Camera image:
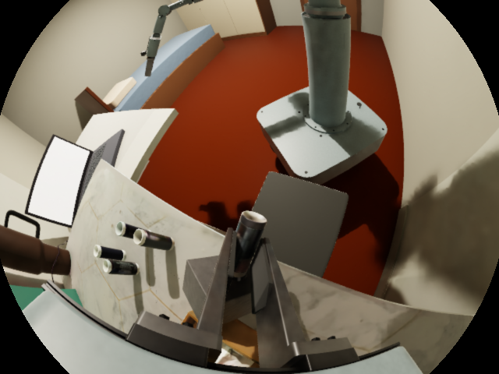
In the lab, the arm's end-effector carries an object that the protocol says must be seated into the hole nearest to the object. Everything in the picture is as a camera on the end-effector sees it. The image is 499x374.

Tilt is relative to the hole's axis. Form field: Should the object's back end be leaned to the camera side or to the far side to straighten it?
The back end should be leaned 3° to the camera side.
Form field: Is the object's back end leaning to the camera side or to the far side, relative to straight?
The back end leans 3° to the far side.
